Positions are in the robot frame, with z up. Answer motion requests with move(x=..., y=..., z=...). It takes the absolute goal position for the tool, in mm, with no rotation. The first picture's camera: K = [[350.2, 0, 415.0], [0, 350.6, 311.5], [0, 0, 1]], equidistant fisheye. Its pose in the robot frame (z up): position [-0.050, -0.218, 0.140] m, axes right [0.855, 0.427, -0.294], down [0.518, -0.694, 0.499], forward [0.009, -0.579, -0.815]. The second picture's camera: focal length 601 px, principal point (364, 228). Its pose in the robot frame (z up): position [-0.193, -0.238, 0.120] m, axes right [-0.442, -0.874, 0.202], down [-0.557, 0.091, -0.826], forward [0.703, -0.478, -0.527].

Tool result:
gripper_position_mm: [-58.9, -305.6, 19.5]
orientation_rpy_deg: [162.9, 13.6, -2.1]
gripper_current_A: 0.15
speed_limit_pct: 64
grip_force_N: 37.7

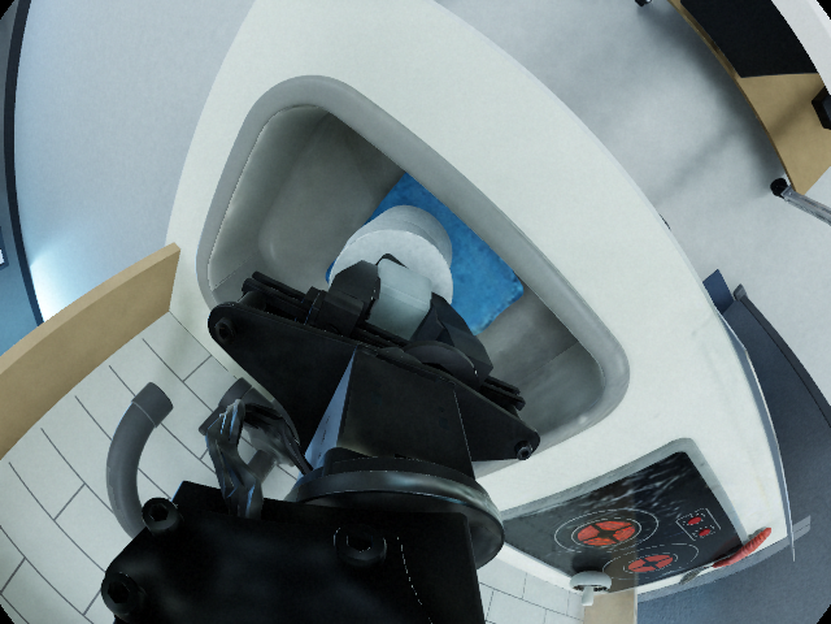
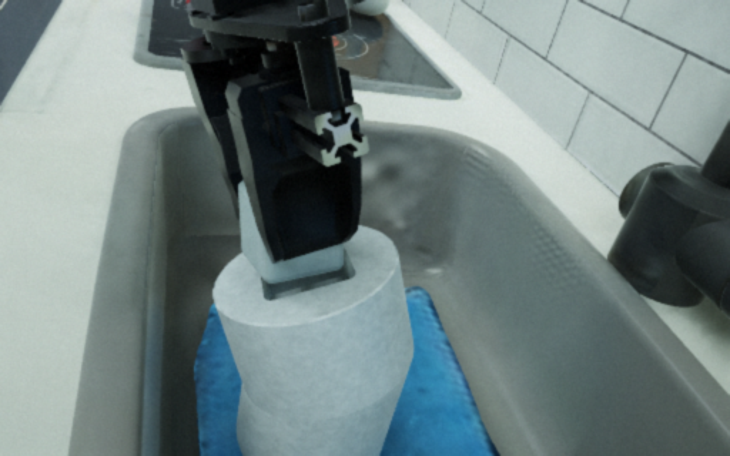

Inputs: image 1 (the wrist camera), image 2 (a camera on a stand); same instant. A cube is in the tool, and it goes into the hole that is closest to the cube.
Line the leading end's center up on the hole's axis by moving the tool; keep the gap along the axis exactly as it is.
move(x=-60.0, y=-308.8, z=20.8)
